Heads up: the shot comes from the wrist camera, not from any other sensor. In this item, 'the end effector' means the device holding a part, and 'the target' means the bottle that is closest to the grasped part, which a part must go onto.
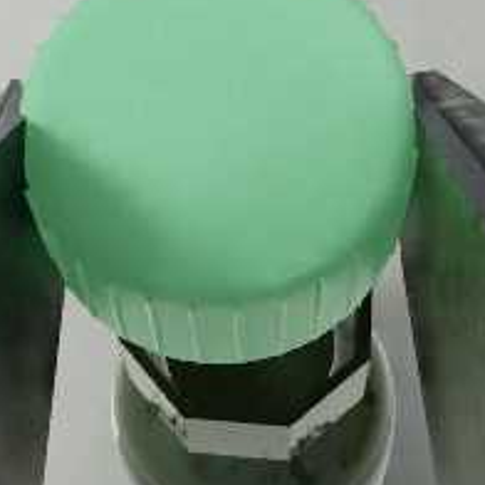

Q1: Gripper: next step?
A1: Shift the part 2 mm right and 2 mm towards the camera. Then push it straight on.
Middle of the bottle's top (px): (247, 298)
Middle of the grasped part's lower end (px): (220, 188)
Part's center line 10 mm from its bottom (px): (218, 145)
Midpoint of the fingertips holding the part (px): (218, 70)
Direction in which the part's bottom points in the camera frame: [0.04, 0.48, 0.87]
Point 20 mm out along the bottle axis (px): (244, 229)
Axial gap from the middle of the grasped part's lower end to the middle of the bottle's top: 25 mm
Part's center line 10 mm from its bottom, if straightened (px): (217, 142)
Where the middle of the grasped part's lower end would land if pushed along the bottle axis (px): (228, 283)
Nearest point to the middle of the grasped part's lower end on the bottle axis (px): (243, 206)
